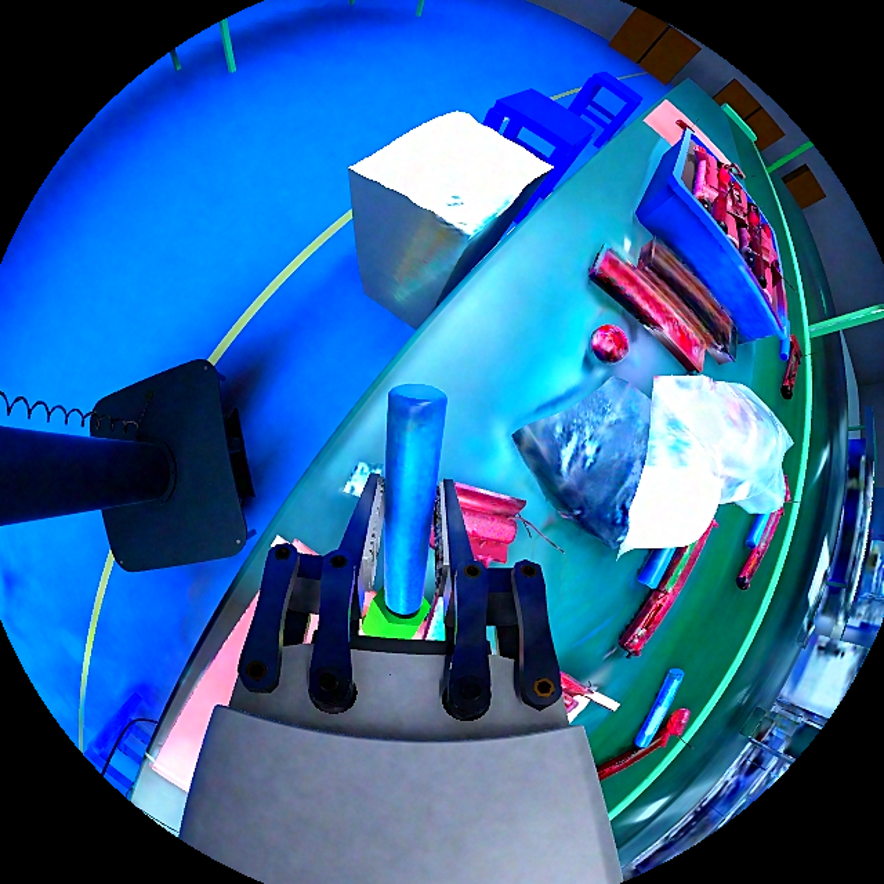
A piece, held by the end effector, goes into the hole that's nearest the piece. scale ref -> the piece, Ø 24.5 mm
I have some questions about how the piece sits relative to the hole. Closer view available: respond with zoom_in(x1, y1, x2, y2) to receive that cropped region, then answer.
zoom_in(350, 500, 510, 660)
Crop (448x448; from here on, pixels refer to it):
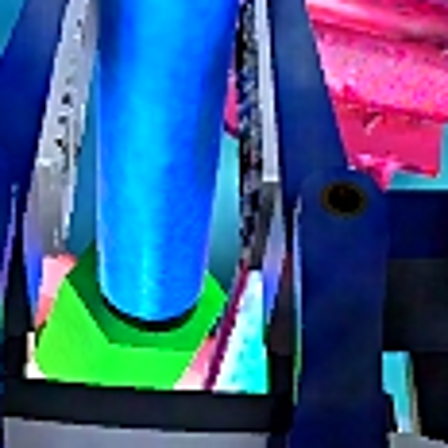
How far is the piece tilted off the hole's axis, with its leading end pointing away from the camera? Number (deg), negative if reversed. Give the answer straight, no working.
6
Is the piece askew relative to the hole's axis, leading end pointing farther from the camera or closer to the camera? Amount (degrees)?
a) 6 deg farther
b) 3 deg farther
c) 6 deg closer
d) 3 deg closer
a
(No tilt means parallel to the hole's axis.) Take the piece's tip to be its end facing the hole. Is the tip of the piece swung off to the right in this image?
Yes.
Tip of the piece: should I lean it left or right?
Left.
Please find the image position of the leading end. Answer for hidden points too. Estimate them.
[151, 281]
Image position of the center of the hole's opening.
[147, 288]
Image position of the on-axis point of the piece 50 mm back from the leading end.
[159, 140]
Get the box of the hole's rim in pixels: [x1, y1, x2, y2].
[95, 246, 199, 332]
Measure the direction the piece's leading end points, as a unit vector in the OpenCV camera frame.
[-0.11, 0.88, 0.46]
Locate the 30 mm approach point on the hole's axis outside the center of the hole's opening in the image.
[184, 214]
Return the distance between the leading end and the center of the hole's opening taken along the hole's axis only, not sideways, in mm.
4 mm
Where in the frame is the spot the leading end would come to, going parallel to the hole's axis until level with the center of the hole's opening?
[147, 289]
